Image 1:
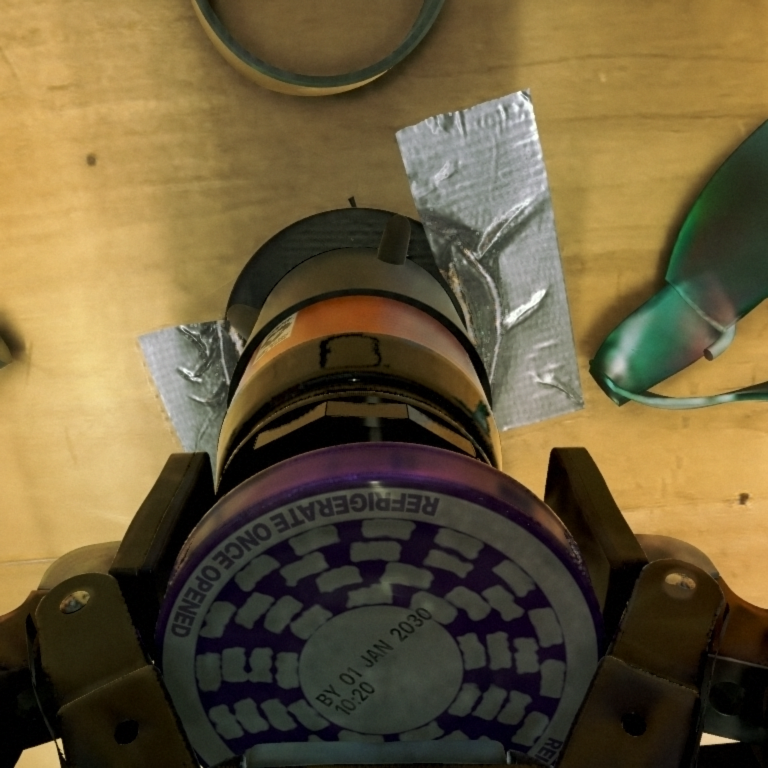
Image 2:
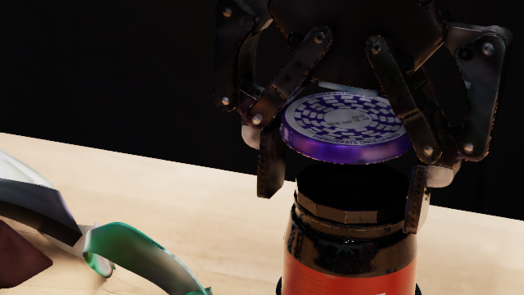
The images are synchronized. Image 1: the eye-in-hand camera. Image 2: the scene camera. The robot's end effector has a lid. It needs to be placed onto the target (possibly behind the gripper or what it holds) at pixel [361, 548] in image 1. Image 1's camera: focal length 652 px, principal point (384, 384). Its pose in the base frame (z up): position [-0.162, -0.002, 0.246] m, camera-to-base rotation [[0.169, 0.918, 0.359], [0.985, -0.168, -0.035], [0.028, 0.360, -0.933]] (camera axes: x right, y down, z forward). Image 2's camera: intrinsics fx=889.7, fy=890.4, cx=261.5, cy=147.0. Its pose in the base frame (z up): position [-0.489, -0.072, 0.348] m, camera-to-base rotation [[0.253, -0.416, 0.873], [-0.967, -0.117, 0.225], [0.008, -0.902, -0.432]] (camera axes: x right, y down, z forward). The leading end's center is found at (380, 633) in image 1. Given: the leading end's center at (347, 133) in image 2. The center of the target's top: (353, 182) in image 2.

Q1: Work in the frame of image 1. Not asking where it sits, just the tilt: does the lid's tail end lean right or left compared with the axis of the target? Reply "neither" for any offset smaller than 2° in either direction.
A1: neither
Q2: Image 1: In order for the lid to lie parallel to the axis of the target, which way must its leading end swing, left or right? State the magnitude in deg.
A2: 1° left
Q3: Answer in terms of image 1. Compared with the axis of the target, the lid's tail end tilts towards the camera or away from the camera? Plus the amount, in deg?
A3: 1° towards
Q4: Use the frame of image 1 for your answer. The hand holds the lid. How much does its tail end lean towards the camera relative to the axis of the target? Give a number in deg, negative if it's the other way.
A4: 1
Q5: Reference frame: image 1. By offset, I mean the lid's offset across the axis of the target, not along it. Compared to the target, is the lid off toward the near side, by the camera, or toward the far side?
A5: Toward the near side, 5.0 mm.
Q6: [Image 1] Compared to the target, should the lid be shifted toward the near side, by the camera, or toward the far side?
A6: Toward the far side, 5.0 mm.
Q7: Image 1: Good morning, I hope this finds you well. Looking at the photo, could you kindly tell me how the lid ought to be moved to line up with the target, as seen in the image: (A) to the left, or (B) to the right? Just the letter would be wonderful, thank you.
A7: A
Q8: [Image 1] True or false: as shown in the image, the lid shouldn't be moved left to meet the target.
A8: False
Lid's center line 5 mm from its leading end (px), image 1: (380, 656)
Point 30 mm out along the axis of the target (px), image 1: (360, 661)
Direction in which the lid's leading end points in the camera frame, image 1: [-0.01, -0.34, 0.94]
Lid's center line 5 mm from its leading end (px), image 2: (347, 124)
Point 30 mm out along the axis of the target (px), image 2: (356, 129)
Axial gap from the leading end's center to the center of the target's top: 29.4 mm
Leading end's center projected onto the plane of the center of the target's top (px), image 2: (344, 185)
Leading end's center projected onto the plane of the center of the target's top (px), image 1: (376, 527)
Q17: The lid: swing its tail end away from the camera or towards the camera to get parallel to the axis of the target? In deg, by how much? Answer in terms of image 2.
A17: 1° away
